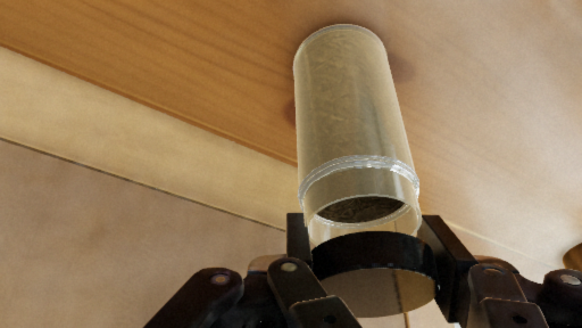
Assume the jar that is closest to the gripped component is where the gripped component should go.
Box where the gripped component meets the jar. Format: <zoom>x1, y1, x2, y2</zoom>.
<zoom>200, 98, 430, 328</zoom>
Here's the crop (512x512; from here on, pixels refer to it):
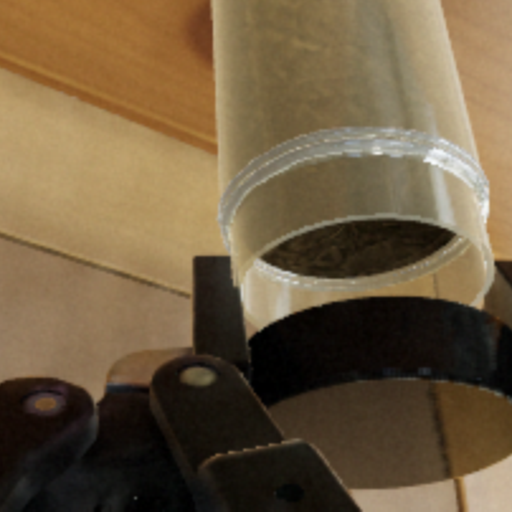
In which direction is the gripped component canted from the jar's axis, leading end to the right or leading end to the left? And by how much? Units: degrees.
right, 1°
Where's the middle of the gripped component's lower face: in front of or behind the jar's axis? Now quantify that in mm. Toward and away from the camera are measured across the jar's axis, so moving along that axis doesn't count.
behind, 11.2 mm
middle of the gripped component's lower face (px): (374, 365)
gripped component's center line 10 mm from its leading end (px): (381, 425)
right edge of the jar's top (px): (496, 271)
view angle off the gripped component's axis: 65°
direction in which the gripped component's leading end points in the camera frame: [0.00, -0.79, 0.62]
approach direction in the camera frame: [-0.02, -0.78, 0.62]
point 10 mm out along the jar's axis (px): (370, 345)
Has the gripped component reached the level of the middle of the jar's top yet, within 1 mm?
no
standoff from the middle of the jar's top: 7.9 mm
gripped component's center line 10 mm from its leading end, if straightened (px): (383, 425)
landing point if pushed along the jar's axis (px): (368, 320)
